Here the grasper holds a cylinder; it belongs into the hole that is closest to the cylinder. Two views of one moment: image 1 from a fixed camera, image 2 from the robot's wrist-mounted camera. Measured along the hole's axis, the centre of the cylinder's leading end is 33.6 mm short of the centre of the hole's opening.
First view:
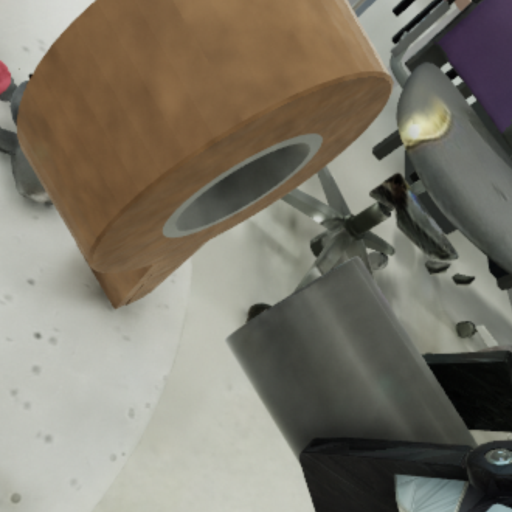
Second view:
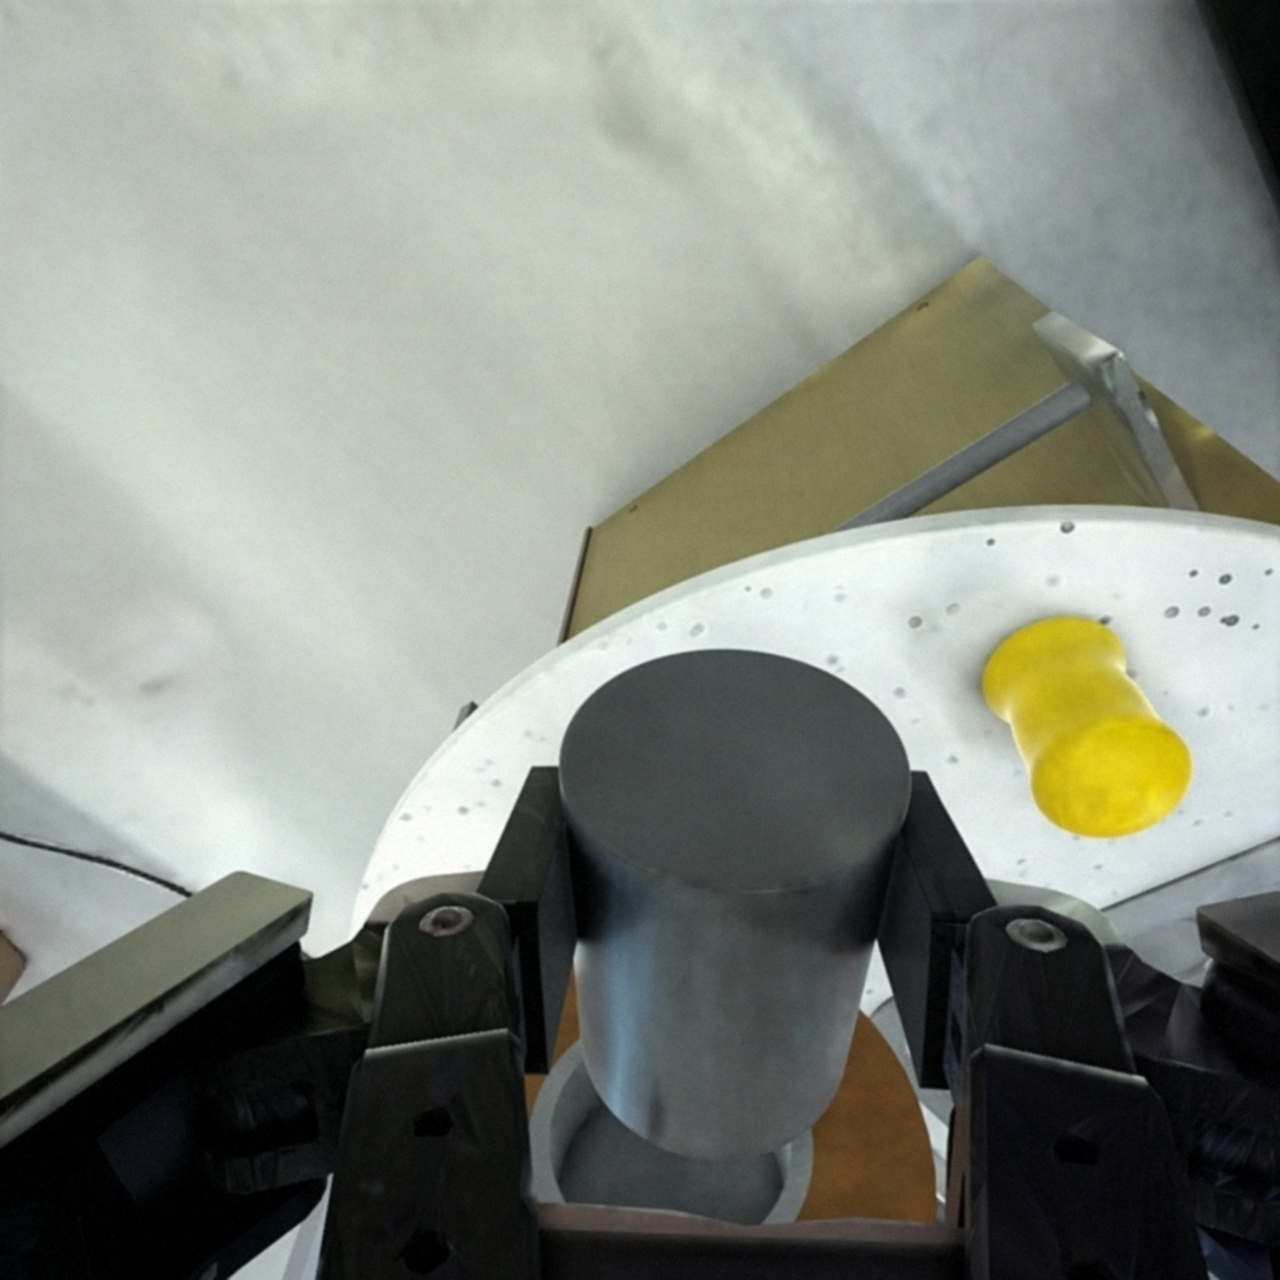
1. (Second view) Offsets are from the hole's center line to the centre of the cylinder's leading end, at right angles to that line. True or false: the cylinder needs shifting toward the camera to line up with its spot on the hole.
False
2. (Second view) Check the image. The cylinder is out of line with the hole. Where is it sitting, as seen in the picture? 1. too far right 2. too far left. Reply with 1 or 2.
1
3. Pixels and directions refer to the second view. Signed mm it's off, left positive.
-7.2 mm
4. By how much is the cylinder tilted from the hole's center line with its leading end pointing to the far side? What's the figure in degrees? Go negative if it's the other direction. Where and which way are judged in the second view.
3.0
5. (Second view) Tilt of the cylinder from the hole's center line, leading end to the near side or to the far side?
Far side
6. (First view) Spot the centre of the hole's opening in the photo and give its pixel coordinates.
(242, 190)
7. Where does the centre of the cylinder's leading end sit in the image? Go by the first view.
(290, 298)
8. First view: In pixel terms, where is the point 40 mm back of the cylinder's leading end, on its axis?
(367, 421)
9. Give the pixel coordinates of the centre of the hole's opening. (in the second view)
(669, 1130)
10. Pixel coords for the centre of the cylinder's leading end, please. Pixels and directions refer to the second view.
(712, 1025)
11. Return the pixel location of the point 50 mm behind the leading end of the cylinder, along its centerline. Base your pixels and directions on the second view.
(726, 813)
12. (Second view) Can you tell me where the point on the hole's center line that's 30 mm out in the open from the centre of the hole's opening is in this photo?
(668, 1033)
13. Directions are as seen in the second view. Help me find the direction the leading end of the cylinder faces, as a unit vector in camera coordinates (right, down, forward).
[0.01, 0.81, 0.59]
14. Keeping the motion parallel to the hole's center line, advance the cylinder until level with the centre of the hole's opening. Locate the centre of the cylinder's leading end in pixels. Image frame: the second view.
(708, 1136)
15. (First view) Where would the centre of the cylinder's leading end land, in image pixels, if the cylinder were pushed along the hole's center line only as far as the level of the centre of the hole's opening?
(229, 192)
